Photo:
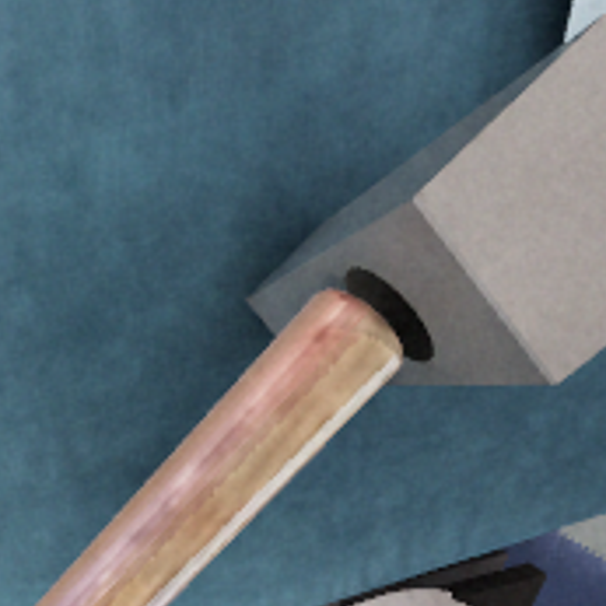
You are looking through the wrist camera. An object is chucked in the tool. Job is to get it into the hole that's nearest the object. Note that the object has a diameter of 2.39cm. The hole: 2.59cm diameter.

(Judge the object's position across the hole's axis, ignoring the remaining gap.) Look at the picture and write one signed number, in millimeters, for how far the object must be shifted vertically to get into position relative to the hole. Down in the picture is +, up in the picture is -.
+2.2 mm
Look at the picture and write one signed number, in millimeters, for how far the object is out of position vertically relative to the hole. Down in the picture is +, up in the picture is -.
-2.2 mm
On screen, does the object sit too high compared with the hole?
Yes
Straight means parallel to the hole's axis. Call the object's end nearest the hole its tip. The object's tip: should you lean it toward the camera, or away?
toward
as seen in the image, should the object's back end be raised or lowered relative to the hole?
it should be raised.
